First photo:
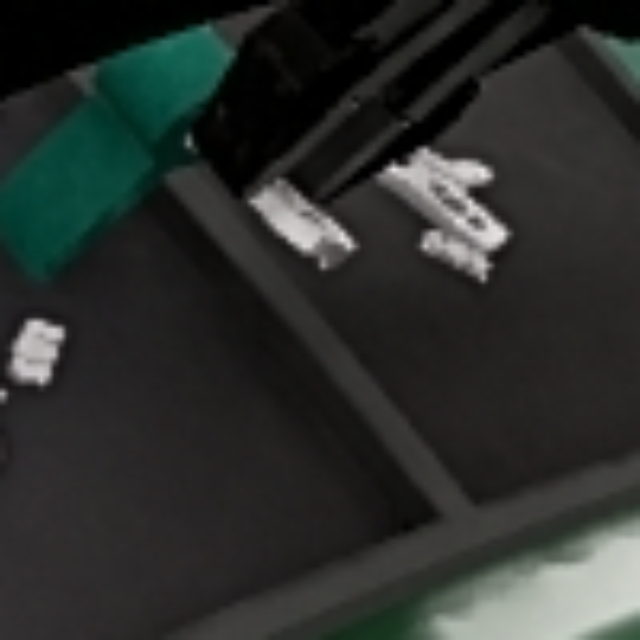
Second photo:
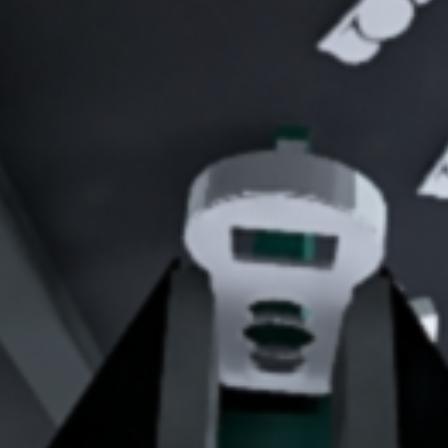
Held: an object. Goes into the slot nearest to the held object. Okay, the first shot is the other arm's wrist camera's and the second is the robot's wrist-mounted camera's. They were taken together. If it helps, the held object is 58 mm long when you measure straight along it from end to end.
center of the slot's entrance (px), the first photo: (209, 128)
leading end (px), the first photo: (206, 141)
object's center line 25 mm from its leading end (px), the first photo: (260, 189)
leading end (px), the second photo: (277, 369)
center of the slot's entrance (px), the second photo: (262, 390)
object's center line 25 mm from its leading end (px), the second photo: (281, 299)
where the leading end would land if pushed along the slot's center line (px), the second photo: (279, 382)
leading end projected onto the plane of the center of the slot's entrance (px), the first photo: (198, 131)
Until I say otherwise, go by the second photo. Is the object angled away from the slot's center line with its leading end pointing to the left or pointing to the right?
left
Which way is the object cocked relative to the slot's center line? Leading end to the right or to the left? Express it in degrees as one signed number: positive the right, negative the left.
-4
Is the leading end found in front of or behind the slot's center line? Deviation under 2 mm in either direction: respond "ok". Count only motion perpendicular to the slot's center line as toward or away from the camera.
ok
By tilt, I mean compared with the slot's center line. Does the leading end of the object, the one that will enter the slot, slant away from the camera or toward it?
away
